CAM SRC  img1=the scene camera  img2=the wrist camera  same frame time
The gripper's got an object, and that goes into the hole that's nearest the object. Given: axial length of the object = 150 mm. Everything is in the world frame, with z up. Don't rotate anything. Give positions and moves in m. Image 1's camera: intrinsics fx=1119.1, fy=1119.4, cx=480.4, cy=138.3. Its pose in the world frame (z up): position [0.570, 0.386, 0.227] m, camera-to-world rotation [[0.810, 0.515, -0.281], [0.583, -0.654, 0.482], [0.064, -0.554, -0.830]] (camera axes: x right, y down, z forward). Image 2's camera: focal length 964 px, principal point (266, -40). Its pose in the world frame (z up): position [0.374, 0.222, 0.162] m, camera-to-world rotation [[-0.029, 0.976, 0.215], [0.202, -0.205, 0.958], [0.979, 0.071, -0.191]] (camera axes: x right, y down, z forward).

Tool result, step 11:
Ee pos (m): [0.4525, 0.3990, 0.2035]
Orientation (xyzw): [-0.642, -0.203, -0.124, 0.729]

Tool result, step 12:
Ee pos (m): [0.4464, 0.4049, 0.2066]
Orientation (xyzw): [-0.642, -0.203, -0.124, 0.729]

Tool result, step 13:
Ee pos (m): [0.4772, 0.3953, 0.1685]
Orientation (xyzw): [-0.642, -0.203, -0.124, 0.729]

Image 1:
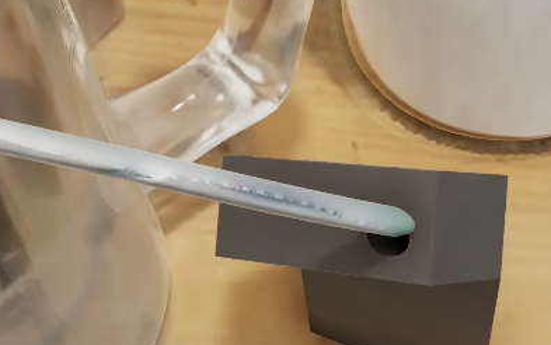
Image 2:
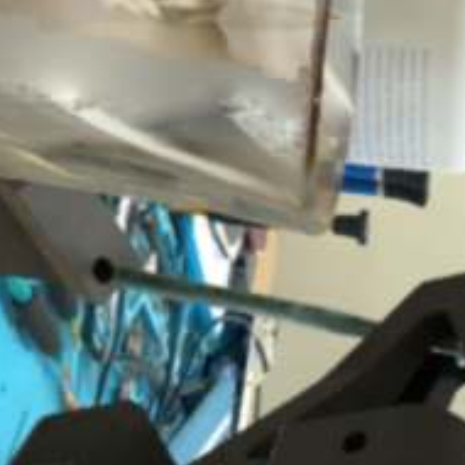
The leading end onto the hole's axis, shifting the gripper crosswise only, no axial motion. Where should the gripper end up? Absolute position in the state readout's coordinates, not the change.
[0.4749, 0.3927, 0.1656]
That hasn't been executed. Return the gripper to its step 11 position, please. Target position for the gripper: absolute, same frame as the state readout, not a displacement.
[0.4525, 0.3990, 0.2035]
